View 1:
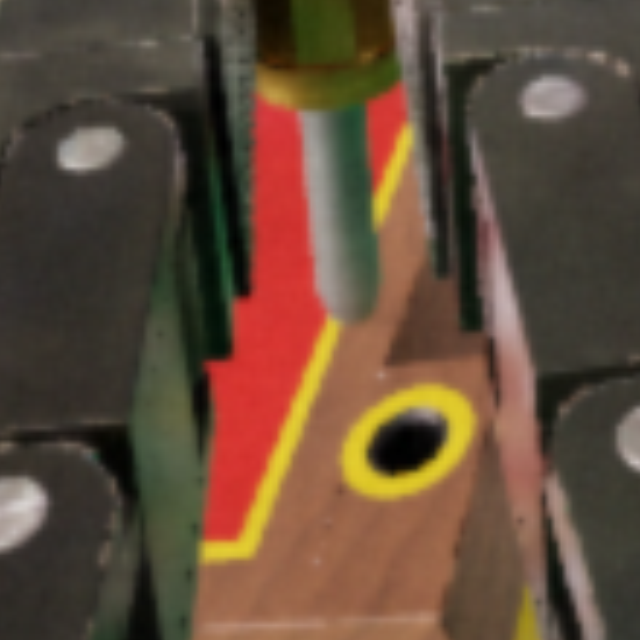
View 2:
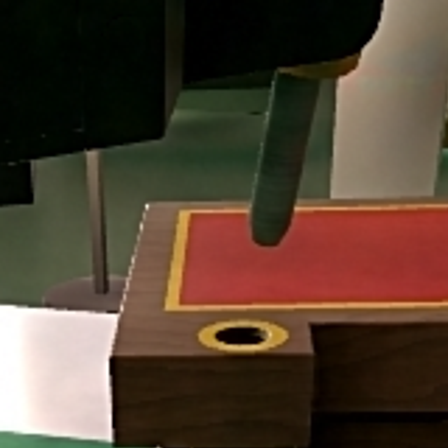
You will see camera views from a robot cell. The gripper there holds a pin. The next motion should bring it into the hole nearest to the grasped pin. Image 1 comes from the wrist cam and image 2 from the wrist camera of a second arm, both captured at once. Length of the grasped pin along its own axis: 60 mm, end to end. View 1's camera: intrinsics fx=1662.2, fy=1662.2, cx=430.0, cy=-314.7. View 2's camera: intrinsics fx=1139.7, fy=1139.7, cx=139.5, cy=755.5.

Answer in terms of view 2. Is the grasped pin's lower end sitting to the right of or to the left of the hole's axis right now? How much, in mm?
right, 2.9 mm
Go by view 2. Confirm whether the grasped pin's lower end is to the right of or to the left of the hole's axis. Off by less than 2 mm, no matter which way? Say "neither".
right
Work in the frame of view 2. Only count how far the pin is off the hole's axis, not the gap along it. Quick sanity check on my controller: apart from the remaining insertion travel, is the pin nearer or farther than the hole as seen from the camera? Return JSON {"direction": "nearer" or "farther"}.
{"direction": "farther"}
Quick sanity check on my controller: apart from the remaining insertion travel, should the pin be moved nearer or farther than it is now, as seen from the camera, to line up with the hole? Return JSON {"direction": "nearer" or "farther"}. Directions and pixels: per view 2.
{"direction": "nearer"}
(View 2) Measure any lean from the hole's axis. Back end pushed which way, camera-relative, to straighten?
Away from the camera.
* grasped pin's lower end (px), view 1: (352, 313)
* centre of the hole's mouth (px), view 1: (407, 440)
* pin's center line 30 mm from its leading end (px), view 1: (323, 12)
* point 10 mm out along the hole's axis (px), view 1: (369, 356)
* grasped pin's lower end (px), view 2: (265, 241)
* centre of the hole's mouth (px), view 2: (242, 335)
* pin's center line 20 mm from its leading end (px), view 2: (295, 89)
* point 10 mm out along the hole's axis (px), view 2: (244, 263)
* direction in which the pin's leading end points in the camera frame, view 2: [-0.10, 0.60, 0.80]
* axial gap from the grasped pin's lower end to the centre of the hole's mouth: 12.5 mm
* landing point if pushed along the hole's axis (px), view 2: (262, 331)
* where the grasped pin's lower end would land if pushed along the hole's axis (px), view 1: (398, 417)
